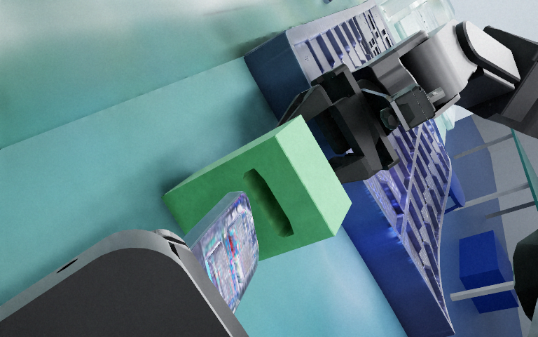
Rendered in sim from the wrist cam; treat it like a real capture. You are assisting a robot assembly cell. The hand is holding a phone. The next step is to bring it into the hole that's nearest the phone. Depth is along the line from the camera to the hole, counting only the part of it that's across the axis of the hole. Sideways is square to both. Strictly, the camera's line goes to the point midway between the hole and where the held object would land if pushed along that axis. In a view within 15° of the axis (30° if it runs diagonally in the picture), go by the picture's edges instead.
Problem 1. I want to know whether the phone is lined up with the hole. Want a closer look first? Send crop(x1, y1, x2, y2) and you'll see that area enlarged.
crop(170, 140, 360, 330)
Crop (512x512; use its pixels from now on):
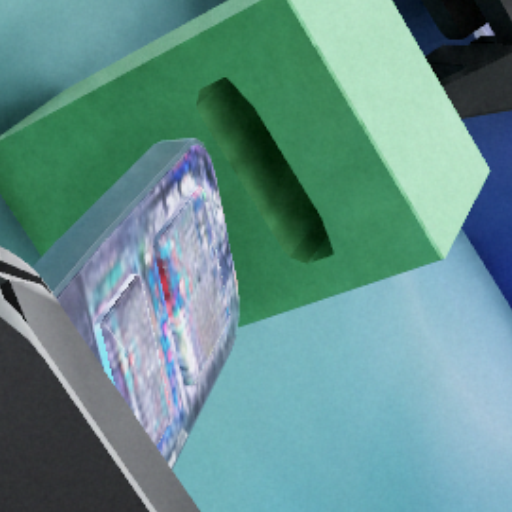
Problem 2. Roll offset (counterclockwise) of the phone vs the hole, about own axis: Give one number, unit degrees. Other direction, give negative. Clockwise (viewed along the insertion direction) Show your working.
Across its leading end, its midline runs from (187, 228) to (228, 225)
Matched to the hole, that would run from (190, 235) to (225, 218)
So it's rolled about 21° clockwise
=> -21
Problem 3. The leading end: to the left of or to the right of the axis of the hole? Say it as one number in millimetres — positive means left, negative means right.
1.6
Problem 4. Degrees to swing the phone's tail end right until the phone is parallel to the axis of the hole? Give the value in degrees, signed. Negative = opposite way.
-4
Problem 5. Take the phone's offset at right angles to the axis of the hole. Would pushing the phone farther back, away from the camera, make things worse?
Yes
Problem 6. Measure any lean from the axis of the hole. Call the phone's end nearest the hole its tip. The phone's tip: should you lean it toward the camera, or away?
toward
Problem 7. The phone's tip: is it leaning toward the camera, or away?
away
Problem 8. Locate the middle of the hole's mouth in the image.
(264, 173)
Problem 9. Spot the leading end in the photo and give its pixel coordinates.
(207, 227)
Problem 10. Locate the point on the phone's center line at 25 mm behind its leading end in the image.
(169, 282)
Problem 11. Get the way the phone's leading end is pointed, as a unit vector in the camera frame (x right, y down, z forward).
[0.24, -0.30, 0.92]
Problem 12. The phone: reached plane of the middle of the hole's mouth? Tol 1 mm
No
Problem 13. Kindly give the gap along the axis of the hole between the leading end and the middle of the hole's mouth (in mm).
24.5
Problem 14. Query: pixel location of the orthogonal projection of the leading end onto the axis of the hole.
(218, 226)
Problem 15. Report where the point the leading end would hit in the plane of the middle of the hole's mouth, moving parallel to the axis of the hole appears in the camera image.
(254, 174)
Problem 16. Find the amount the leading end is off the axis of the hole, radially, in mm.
2.7
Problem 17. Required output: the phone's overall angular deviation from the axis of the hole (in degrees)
12
